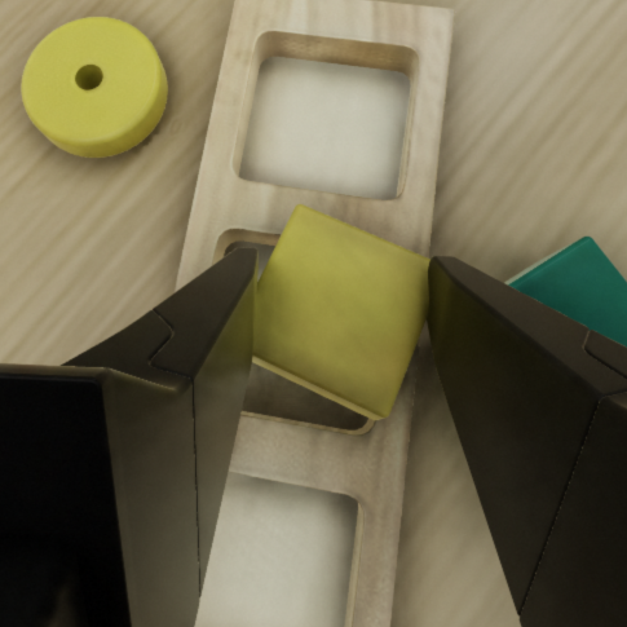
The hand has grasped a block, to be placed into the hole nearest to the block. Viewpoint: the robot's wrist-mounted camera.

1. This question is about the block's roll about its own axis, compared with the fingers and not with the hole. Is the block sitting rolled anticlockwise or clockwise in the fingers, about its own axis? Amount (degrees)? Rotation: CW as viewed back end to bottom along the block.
Clockwise, 23 degrees

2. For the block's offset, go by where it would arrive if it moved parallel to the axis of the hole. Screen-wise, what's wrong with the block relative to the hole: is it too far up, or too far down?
It's too far up on the screen.

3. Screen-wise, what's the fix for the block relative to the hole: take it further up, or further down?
Take it further down on the screen.

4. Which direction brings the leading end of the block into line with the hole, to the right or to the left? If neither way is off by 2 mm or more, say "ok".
Left

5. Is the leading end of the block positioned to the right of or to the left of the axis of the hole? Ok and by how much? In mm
Right, 8.5 mm

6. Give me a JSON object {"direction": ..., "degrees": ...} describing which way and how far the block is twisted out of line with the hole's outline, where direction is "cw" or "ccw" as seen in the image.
{"direction": "cw", "degrees": 15}

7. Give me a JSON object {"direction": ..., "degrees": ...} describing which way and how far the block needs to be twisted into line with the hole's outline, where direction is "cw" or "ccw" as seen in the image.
{"direction": "ccw", "degrees": 15}

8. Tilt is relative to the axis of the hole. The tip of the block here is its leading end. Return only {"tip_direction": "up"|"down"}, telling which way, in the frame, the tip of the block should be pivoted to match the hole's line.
{"tip_direction": "up"}

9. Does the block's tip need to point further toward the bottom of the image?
No

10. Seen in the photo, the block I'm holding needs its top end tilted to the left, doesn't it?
Yes

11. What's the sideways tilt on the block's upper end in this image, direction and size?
Right, 3°

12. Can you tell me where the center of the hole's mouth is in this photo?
(292, 326)

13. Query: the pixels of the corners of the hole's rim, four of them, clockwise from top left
(219, 225), (397, 252), (374, 439), (184, 404)

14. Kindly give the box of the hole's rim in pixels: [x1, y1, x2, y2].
[184, 225, 397, 439]

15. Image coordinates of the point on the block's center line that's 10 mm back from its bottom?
(339, 303)

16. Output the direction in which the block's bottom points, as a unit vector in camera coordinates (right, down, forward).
[0.00, 0.34, 0.94]

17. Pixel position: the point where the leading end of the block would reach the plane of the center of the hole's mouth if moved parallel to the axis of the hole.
(332, 318)

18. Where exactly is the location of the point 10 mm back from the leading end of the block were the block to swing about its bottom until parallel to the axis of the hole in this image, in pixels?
(336, 309)

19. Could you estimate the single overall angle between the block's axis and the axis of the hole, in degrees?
7 degrees
